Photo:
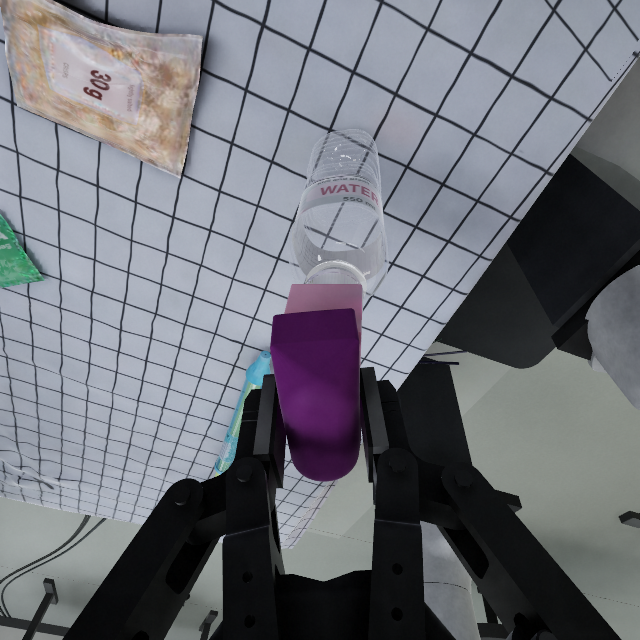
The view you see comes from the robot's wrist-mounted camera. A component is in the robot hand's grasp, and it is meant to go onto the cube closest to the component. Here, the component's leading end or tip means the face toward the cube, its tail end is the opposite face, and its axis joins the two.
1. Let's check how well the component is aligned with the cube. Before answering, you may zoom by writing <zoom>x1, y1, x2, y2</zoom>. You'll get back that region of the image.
<zoom>230, 270, 440, 480</zoom>
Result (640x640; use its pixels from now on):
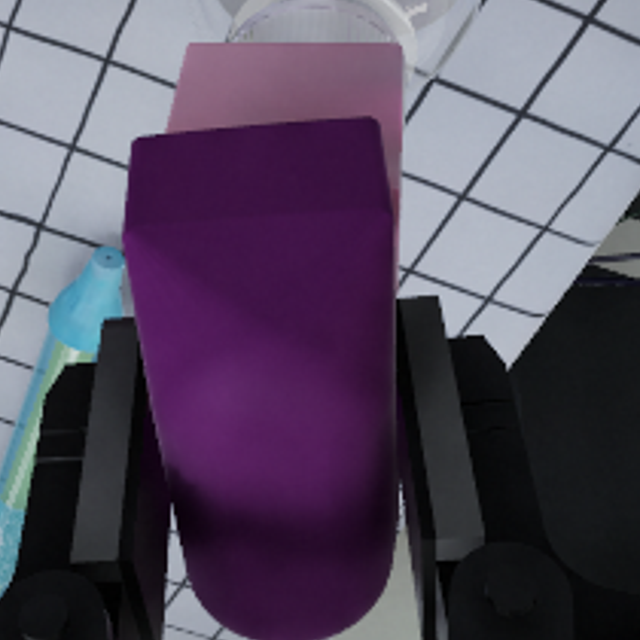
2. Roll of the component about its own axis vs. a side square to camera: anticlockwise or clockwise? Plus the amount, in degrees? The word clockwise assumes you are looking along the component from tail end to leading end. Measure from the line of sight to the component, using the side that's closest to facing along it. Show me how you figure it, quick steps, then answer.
Across its leading end, its midline runs from (161, 302) to (384, 287)
Square to the camera, that would run from (161, 298) to (384, 292)
So it's rolled about 3° anticlockwise
Answer: 3 deg anticlockwise
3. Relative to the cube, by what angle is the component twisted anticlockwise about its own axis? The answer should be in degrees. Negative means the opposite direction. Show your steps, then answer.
Across its leading end, its midline runs from (161, 302) to (384, 287)
Matched to the cube, that would run from (161, 300) to (384, 290)
So it's rolled about 2° anticlockwise
Answer: +2
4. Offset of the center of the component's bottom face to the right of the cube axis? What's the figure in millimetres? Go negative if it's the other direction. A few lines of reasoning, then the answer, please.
Leading end at (272, 295), cube at (278, 283)
Gap along the axis ≈ 2.2 mm
Pushed straight on, it lands at (274, 284)
Its miss has a component of 4.4 px to the left
Scale that way ≈ 7.12 px/mm
Offset = 4.4 / 7.12 = 0.6 mm
Answer: -0.6
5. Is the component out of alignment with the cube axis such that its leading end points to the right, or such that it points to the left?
left
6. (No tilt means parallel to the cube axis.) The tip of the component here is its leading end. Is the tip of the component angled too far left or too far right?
Too far left
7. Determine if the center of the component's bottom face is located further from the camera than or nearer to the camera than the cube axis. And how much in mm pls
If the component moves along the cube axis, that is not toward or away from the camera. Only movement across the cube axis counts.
0.3 mm further
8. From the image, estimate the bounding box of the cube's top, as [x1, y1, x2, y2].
[145, 185, 402, 369]
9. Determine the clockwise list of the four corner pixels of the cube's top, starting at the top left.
(145, 185), (402, 190), (397, 369), (171, 363)
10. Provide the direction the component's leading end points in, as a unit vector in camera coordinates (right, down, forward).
[-0.02, -0.65, 0.76]
